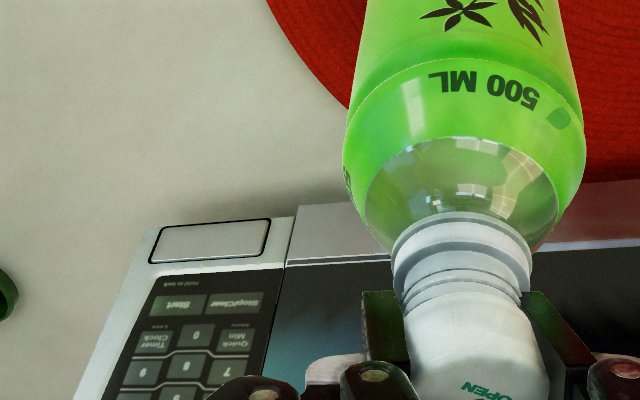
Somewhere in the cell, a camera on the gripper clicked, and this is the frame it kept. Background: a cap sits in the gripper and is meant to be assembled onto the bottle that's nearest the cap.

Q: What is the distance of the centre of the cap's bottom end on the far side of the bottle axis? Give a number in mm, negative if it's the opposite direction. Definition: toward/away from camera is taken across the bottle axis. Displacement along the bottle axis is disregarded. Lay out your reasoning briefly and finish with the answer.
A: Leading end at (460, 342), bottle at (460, 332)
Gap along the axis ≈ 4.1 mm
Pushed straight on, it lands at (460, 326)
Its miss has a component of 5.8 px towards the camera
Scale that way ≈ 2.9 px/mm
Offset = 5.8 / 2.9 = 2.0 mm
=> -2.0

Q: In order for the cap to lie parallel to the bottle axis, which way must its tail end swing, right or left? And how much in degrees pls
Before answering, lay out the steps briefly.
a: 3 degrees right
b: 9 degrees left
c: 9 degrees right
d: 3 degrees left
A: Leading end at (460, 342)
10 mm back along its center line: (468, 378)
If it were straight, that would be at (461, 382)
The difference has a component of 7.8 px right
At about 5.1 px/mm, that's 7.8 / 5.1 = 1.5 mm
Its tail end leans asin(1.5 / 10) = 9° that way, so its leading end points left
=> b

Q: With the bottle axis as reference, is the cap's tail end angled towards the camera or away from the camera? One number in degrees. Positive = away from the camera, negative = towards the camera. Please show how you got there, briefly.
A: If it were straight, the cap would be seen about 53° from end-on
It's seen about 46° from end-on
Its tail end leans 53 - 46 = 7° towards the camera, so its leading end points away from the camera
=> -7
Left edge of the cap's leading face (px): (389, 347)
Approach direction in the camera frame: [0.13, -0.67, 0.73]
